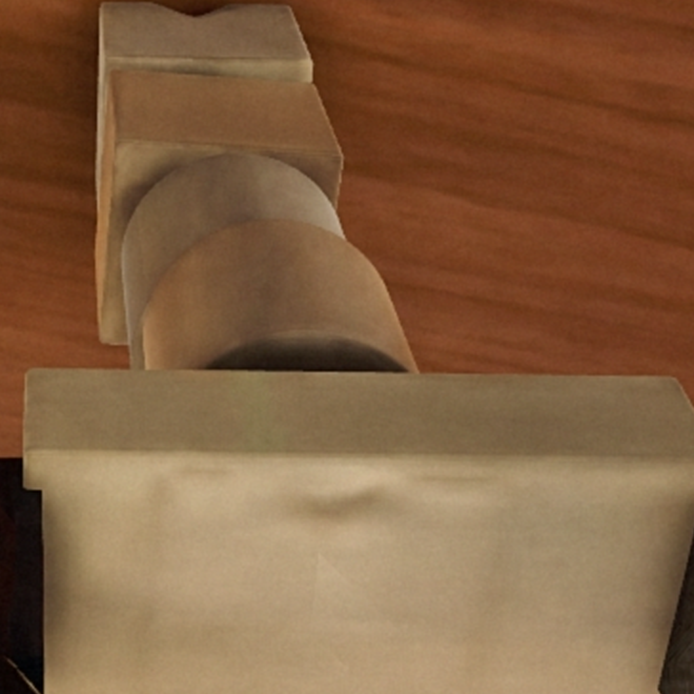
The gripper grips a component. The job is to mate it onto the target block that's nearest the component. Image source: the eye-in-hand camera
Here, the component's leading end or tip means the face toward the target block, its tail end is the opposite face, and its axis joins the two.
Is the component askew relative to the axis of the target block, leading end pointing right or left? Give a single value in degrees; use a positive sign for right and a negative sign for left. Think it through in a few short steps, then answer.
Leading end at [338, 498]
10 mm back along its center line: [353, 559]
If it were straight, that would be at [353, 554]
The difference has a component of 1.8 px left
At about 11.08 px/mm, that's 1.8 / 11.08 = 0.2 mm
Its tail end leans asin(0.2 / 10) = 1° that way, so its leading end points right
=> 1

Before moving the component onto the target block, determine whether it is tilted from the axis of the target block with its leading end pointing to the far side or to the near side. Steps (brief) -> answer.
If it were straight, the component would be seen about 32° from end-on
It's seen about 34° from end-on
Its tail end leans 34 - 32 = 2° to the far side, so its leading end points to the near side
=> near side
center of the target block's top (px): [297, 462]
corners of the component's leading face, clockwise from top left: [25, 364], [678, 372], [625, 621], [23, 615]
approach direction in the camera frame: [-0.02, -0.47, 0.88]
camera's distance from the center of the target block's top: 18.5 cm
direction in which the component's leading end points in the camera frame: [-0.01, -0.51, 0.86]
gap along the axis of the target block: 8.3 mm
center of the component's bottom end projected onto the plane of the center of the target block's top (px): [327, 456]
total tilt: 3°
